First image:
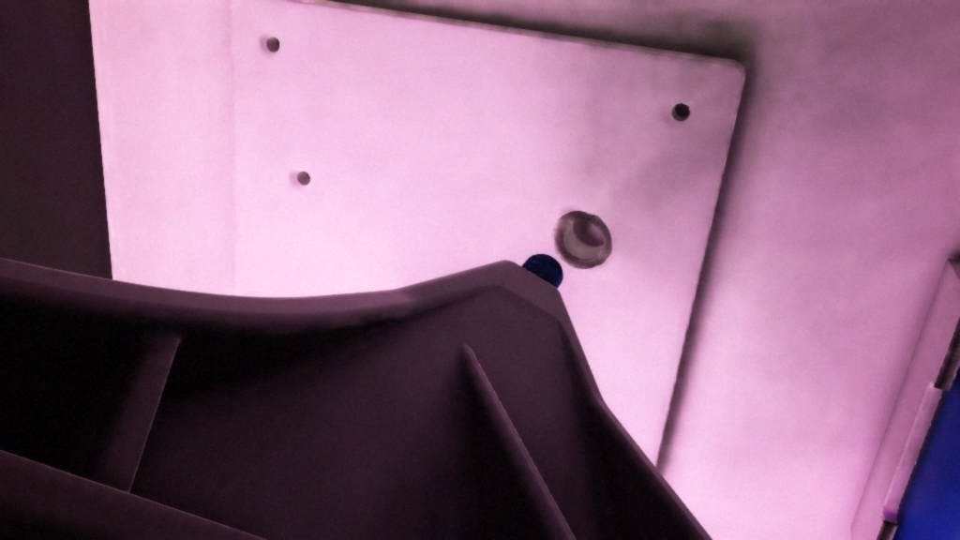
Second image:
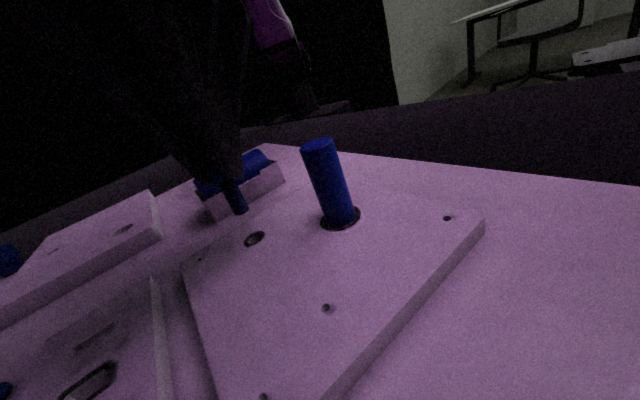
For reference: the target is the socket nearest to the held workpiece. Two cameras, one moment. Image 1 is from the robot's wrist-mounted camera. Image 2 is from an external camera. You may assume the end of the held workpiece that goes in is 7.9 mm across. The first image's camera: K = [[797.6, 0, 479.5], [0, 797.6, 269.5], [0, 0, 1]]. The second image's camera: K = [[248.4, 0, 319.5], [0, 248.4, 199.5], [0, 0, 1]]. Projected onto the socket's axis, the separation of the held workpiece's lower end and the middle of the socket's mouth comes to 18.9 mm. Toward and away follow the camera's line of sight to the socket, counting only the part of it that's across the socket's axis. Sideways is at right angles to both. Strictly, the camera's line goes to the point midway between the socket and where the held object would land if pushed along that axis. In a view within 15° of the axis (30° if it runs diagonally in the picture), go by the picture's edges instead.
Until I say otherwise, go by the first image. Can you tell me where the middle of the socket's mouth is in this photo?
(583, 240)
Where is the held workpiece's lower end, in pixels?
(543, 272)
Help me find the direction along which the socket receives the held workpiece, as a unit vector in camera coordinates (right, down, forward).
[0.34, -0.34, 0.88]
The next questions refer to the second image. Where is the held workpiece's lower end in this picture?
(242, 211)
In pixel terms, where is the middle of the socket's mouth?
(254, 238)
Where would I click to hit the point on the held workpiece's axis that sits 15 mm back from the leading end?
(228, 186)
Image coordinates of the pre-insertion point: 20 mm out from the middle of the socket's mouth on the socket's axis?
(237, 209)
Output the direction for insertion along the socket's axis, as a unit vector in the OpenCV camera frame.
[0.31, 0.83, 0.47]
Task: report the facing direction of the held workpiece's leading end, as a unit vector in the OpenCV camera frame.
[0.29, 0.84, 0.46]
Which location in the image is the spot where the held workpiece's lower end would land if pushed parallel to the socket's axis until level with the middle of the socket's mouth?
(258, 239)
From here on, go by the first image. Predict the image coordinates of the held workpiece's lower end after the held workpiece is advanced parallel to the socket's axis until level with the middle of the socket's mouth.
(567, 242)
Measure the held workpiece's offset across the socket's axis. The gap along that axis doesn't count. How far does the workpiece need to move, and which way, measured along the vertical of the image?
0.7 mm toward the top
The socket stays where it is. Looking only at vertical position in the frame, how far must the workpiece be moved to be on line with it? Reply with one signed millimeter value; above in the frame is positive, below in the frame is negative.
+0.7 mm
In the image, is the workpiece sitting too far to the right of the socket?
No
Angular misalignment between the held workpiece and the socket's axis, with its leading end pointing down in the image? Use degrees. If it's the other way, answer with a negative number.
-1
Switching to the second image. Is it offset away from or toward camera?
Toward
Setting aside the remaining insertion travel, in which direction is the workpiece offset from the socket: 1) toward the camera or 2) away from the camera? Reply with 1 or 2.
1
